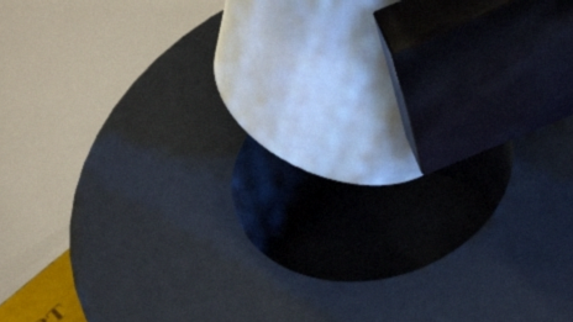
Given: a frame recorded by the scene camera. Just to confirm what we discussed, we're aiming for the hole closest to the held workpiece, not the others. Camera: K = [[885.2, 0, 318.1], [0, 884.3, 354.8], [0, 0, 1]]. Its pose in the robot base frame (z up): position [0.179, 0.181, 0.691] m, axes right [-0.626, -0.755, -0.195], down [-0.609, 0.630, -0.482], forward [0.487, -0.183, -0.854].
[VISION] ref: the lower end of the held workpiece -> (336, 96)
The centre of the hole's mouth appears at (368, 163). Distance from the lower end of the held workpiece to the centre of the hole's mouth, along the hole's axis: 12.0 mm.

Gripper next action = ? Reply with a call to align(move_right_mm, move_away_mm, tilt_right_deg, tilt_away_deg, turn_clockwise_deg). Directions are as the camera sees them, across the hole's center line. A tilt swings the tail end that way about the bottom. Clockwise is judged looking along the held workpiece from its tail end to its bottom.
align(2.4, -3.5, -29, -1, 0)
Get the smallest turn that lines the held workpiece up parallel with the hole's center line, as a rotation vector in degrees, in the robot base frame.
[-25, 14, 0]
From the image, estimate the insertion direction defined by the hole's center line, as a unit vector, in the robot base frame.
[0.00, 0.00, -1.00]
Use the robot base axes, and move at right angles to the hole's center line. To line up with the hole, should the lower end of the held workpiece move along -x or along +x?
-x
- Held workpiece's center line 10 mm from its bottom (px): (358, 40)
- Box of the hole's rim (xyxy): [231, 60, 512, 281]
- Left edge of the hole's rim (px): (231, 197)
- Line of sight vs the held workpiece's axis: 53°
